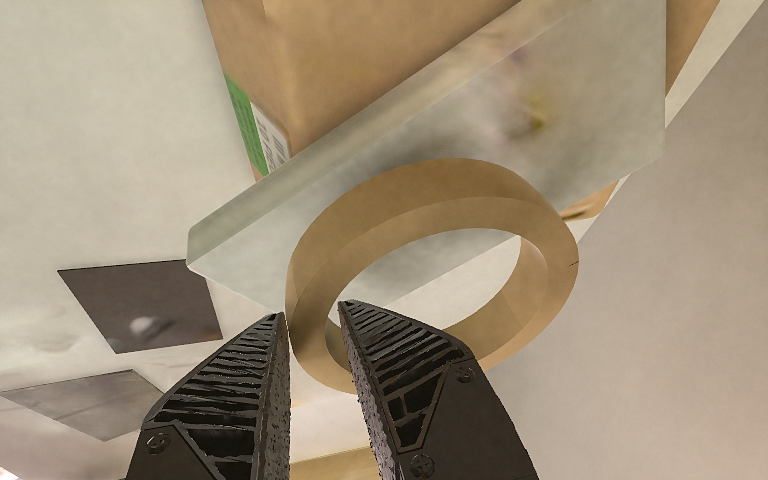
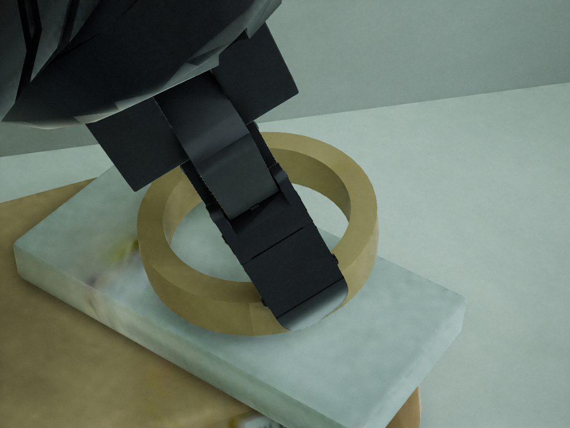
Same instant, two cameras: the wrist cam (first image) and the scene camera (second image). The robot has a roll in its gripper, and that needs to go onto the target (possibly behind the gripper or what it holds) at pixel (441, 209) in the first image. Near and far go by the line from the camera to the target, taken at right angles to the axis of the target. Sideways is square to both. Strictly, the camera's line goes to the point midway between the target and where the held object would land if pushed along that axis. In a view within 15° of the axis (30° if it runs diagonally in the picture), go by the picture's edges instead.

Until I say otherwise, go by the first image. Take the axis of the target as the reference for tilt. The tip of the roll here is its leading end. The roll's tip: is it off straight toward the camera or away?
Away, by 6°.
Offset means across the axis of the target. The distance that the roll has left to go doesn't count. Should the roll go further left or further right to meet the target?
right
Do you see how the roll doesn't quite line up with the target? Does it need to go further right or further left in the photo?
It needs to go further right.
